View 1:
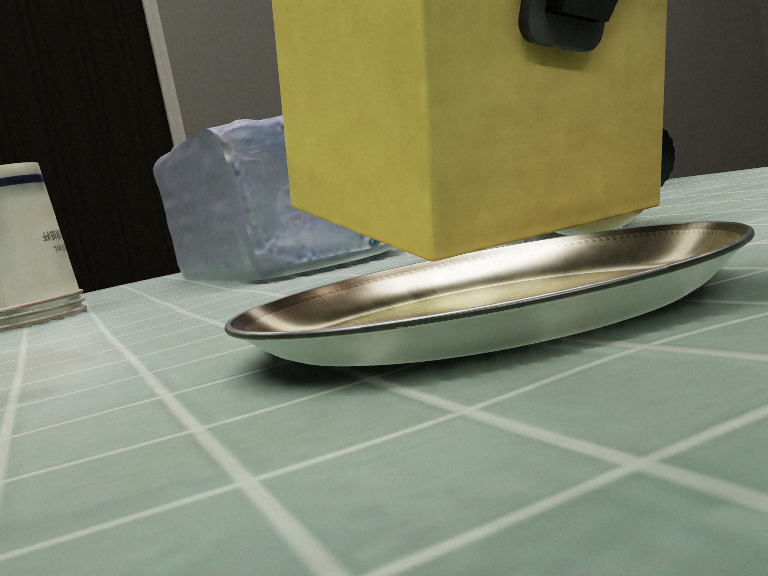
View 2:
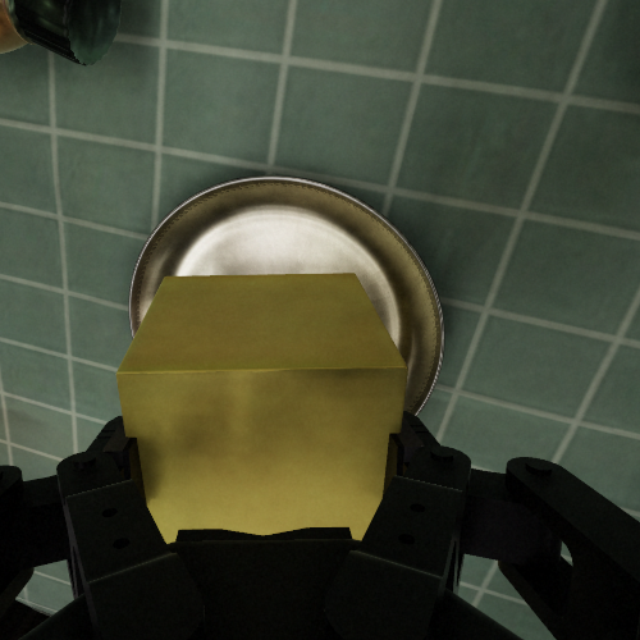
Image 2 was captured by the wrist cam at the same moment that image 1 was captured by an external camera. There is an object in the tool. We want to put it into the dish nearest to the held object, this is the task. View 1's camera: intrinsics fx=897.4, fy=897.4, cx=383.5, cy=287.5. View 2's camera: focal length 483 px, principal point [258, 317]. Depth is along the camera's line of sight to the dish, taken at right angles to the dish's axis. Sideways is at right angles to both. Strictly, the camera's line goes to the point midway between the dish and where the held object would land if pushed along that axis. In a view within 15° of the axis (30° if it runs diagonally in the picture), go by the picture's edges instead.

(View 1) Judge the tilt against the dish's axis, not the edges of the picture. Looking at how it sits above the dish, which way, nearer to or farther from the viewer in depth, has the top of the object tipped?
Toward the viewer
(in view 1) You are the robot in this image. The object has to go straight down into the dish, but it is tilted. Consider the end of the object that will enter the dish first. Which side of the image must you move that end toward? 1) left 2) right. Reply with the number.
2
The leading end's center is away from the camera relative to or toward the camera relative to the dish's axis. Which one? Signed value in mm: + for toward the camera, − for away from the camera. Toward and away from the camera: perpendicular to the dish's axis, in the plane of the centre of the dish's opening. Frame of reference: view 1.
-1.4
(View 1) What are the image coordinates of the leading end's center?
[466, 207]
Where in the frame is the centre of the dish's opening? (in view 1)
[479, 273]
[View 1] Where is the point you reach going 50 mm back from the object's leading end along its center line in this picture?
[460, 13]
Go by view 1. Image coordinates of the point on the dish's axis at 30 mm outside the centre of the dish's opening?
[458, 163]
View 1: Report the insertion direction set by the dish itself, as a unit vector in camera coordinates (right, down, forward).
[0.19, 0.98, 0.11]
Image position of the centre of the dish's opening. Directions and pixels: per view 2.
[273, 339]
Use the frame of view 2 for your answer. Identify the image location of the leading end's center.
[260, 357]
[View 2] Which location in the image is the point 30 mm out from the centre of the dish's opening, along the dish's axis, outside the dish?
[255, 374]
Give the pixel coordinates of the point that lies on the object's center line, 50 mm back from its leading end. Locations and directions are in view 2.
[261, 437]
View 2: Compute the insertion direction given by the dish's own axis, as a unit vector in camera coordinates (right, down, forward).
[0.25, -0.40, 0.88]
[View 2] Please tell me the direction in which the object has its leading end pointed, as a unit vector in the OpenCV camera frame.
[-0.01, -0.41, 0.91]
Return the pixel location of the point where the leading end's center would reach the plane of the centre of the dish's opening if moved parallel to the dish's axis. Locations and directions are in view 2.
[270, 337]
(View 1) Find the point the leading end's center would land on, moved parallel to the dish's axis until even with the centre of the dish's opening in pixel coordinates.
[478, 272]
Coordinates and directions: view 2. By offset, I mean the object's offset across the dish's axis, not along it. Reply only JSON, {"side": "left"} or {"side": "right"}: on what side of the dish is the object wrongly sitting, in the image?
{"side": "left"}
